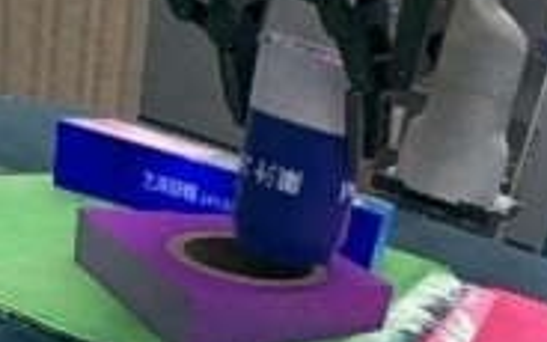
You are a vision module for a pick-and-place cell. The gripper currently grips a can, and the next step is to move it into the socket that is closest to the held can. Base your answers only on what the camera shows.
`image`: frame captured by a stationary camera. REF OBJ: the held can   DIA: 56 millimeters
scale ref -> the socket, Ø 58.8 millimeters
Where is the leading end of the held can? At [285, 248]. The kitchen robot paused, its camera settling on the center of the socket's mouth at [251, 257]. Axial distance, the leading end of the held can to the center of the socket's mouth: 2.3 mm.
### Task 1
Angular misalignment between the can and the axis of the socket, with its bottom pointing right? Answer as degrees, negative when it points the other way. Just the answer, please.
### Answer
0
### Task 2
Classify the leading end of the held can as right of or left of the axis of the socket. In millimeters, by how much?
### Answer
right, 14.9 mm
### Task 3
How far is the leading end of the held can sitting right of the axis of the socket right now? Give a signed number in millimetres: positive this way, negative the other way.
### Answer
+14.9
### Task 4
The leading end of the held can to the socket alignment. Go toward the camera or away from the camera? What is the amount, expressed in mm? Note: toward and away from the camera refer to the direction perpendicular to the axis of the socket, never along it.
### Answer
Can't tell exactly from this view: somewhere between 33.0 mm toward and 13.0 mm toward. I'd look again from closer, or from another side.
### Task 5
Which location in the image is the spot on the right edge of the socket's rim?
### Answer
[313, 269]
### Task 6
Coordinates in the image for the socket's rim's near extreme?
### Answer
[245, 277]
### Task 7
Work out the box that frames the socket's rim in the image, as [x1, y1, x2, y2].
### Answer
[183, 236, 313, 280]
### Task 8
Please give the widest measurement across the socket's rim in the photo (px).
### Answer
132 px
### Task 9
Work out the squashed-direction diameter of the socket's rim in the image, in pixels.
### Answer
38 px
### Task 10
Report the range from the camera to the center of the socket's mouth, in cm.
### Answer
30.1 cm
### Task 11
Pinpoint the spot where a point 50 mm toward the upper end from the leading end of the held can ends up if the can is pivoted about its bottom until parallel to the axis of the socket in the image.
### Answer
[303, 154]
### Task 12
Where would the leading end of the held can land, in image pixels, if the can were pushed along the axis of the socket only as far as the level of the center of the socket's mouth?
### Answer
[284, 252]
